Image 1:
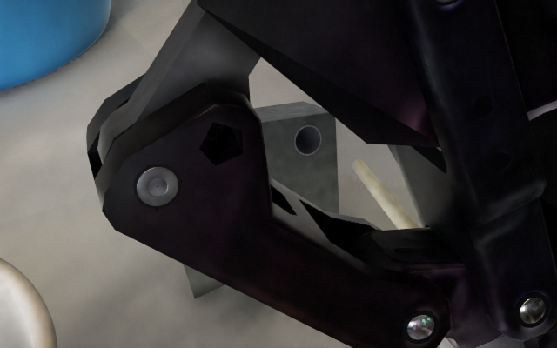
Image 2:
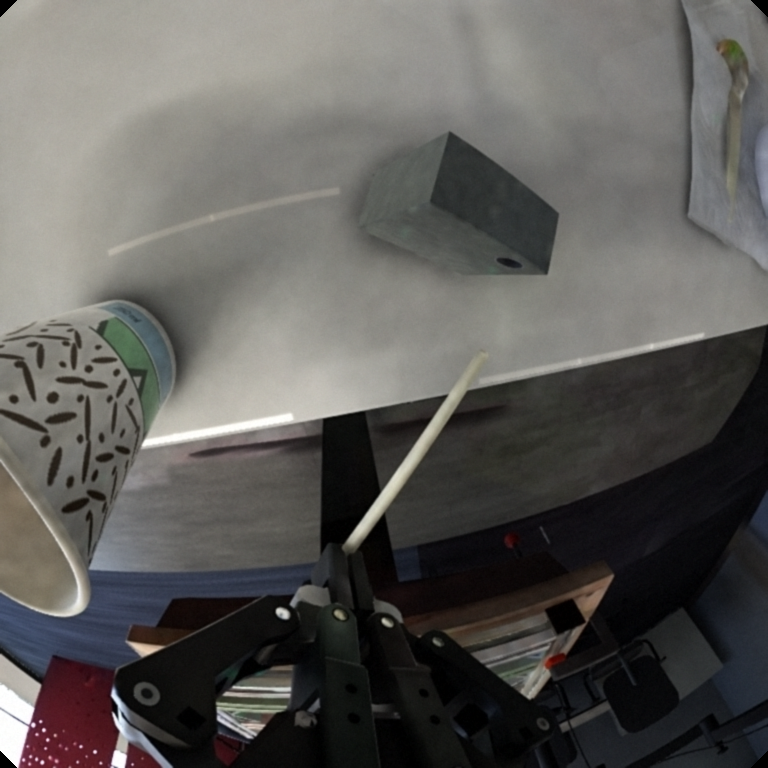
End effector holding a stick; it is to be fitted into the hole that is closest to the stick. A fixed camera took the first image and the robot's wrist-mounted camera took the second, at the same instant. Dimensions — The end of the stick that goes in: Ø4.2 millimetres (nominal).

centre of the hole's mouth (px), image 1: [308, 140]
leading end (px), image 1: [356, 163]
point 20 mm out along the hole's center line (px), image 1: [339, 152]
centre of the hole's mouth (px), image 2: [509, 263]
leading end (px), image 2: [484, 351]
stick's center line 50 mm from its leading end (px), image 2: [403, 472]
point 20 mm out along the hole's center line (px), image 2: [494, 323]
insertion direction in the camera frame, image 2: [0.27, -0.96, -0.10]
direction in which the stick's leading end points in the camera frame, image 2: [0.49, -0.82, -0.29]
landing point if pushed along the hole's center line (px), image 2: [506, 263]
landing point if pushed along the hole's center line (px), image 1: [309, 145]
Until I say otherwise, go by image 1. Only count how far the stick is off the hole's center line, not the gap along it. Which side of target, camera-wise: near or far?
Far.
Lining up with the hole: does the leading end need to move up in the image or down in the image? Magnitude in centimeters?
up, 0.1 cm
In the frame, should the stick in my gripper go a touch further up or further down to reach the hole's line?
up
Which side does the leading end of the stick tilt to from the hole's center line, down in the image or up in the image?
up
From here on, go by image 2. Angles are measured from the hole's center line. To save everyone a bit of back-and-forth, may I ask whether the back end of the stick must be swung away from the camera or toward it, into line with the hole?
Toward
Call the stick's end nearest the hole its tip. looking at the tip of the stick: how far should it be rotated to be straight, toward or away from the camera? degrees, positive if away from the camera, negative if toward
+8°
